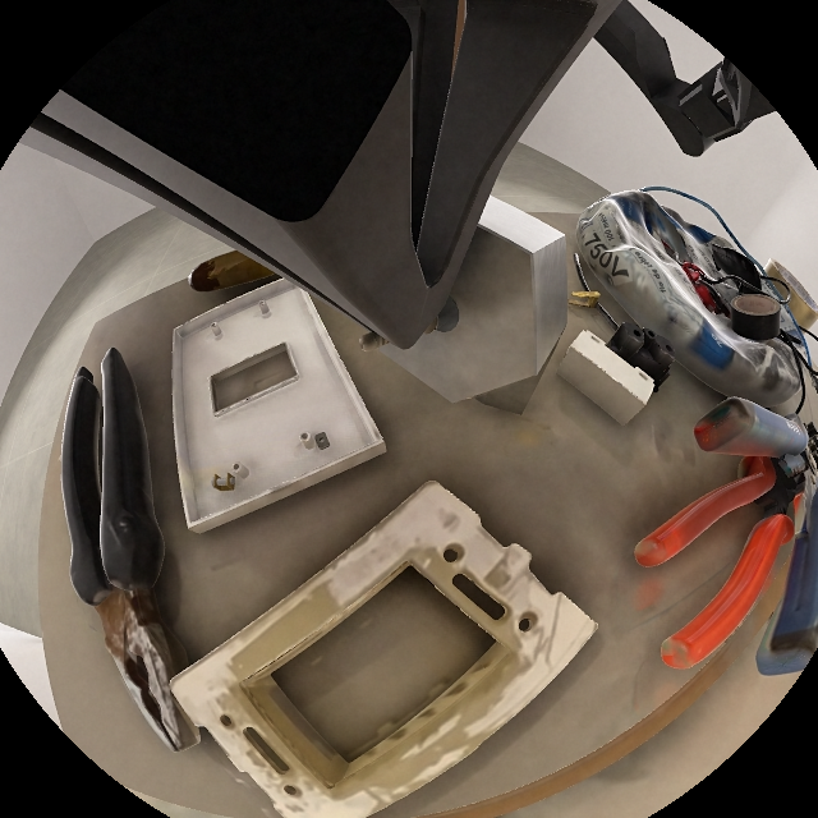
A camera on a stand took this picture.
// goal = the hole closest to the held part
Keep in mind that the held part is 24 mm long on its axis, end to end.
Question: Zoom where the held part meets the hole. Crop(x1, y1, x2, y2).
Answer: crop(350, 240, 520, 410)
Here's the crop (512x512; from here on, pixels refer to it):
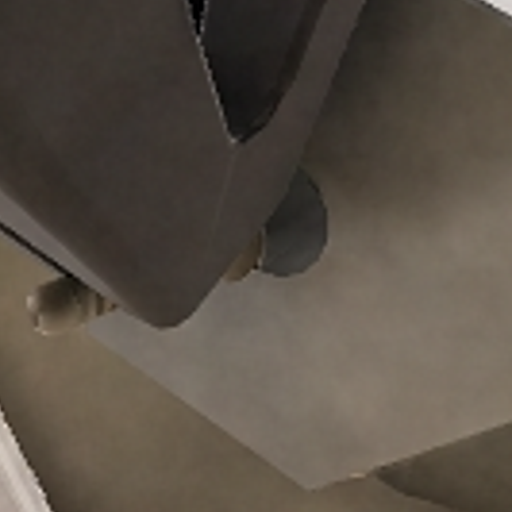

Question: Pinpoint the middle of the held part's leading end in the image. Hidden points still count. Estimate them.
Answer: (234, 237)

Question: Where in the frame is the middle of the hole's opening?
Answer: (266, 213)

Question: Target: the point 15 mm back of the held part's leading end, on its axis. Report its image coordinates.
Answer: (127, 278)

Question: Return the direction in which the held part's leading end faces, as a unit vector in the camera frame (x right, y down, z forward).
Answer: [0.51, -0.40, 0.76]

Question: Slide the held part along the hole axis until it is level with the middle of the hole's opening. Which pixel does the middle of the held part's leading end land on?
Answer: (244, 231)

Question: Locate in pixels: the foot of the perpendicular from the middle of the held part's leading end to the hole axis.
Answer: (257, 219)

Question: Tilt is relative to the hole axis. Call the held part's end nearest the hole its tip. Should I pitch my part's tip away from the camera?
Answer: No.

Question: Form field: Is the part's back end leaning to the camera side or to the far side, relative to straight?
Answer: The back end leans 11.7° to the camera side.

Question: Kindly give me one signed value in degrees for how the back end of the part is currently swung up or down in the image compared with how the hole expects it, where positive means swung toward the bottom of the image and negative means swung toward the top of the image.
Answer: -6.4°

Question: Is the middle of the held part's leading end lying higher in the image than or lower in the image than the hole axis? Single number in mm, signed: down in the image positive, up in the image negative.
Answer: 0.2

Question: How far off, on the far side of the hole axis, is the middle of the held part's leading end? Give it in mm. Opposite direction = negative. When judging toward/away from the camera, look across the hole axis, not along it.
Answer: 2.9

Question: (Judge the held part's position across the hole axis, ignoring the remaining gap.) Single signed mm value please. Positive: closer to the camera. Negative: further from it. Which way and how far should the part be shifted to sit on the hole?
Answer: 2.9
